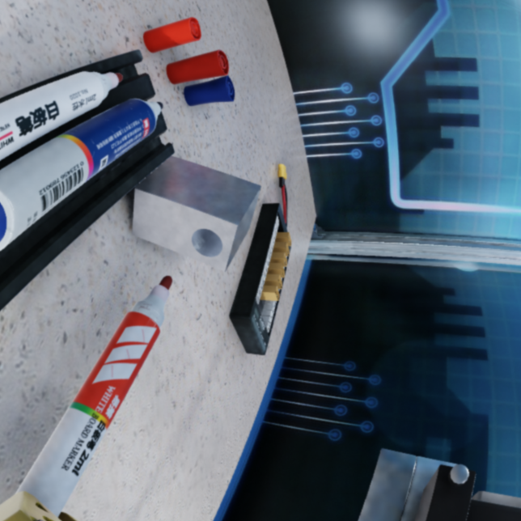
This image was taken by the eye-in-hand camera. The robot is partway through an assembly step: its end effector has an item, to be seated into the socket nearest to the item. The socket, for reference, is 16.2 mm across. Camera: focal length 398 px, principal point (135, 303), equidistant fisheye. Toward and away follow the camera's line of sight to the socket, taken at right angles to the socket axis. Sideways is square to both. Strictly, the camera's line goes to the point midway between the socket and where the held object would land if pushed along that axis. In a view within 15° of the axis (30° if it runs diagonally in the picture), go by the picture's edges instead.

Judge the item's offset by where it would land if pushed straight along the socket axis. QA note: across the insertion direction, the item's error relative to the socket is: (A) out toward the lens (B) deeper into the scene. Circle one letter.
A

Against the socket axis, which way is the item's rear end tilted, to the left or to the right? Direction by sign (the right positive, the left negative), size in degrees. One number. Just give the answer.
4.9

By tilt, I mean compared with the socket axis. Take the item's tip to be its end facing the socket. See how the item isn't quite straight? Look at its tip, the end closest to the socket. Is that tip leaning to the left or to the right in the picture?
Left

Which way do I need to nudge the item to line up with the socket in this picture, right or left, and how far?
Right, 5 mm

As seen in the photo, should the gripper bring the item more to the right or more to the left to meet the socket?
It should bring it more to the right.

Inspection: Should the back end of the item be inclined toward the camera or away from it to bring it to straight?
The back end should be inclined 7.0° toward the camera.

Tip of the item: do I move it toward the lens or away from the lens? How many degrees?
Away from the lens, 7.0°

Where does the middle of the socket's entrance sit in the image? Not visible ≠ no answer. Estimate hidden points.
(206, 243)

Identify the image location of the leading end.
(169, 276)

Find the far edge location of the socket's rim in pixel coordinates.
(199, 253)

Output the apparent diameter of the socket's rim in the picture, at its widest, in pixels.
33 px

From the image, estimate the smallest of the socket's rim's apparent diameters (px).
25 px

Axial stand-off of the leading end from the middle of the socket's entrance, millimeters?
34 mm

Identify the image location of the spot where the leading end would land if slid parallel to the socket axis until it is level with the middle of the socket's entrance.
(199, 235)
